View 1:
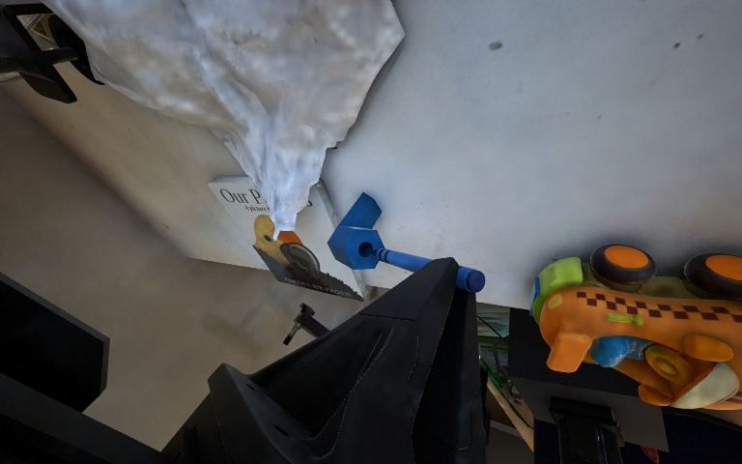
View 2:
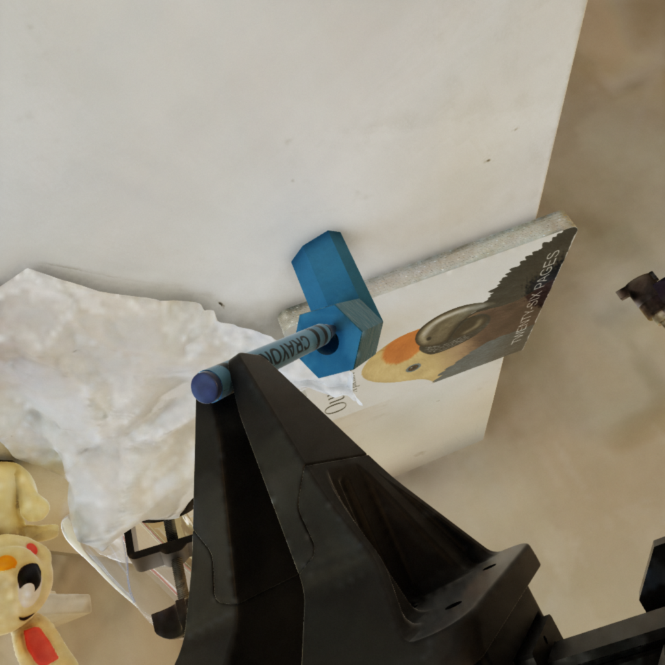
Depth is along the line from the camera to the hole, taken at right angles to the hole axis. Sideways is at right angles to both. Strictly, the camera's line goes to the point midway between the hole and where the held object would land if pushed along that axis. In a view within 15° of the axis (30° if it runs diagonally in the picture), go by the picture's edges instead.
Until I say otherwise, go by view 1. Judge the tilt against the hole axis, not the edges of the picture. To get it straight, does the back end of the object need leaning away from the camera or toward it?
Away from the camera
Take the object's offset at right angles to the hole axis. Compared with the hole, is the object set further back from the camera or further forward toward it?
Further back
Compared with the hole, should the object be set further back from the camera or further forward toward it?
Further forward
